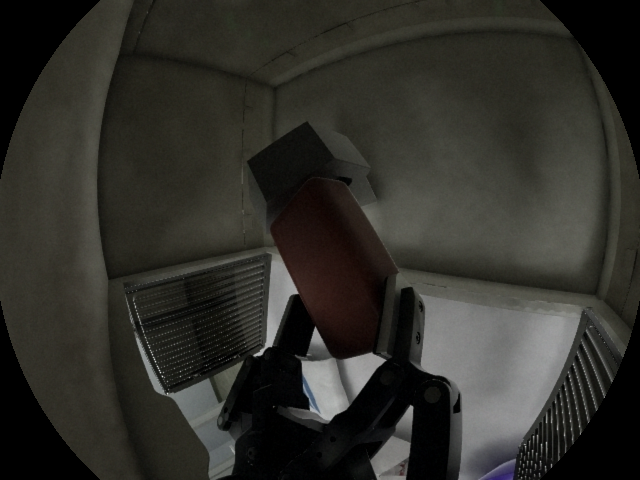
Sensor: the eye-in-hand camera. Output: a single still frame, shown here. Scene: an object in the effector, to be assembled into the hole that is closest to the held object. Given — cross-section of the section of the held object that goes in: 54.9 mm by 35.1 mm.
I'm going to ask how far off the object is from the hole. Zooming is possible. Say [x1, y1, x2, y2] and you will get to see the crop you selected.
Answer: [180, 130, 430, 380]
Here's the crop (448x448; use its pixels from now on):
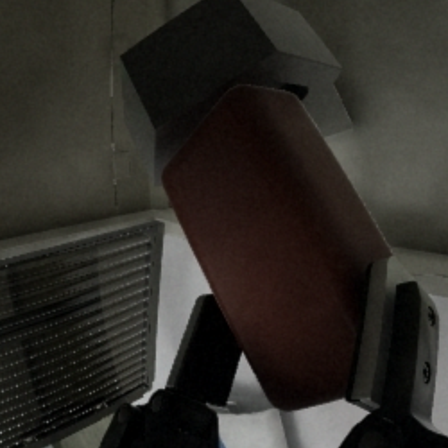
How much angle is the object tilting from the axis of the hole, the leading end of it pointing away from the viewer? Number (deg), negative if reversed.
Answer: 3
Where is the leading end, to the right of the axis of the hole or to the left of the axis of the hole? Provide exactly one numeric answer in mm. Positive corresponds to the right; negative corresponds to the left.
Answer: -8.9
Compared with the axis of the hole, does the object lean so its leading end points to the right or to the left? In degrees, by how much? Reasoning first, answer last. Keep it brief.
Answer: Leading end at [220, 128]
50 mm back along its center line: [286, 250]
If it were straight, that would be at [289, 249]
The difference has a component of 3.3 px to the left
At about 3.02 px/mm, that's 3.3 / 3.02 = 1.1 mm
Its rear end leans asin(1.1 / 50) = 1° that way, so its leading end points to the right
Answer: Right, 1°
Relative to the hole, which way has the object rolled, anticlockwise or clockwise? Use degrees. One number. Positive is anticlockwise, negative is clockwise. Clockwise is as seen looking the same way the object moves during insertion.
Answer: 1
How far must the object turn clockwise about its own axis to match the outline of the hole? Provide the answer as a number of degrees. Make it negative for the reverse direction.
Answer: 1
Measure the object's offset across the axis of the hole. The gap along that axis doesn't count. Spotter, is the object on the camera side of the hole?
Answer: Yes
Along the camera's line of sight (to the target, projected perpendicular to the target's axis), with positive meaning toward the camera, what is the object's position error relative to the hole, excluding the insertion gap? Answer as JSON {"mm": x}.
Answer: {"mm": 19.4}
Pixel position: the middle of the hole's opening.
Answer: [247, 128]
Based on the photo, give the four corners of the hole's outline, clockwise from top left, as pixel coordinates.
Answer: [263, 79], [315, 87], [235, 162], [179, 169]
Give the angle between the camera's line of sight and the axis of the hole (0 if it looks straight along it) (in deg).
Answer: 68°
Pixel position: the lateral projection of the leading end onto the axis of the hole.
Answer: [250, 133]
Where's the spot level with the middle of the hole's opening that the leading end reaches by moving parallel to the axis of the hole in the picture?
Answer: [217, 122]
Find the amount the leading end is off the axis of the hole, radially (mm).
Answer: 21.3 mm
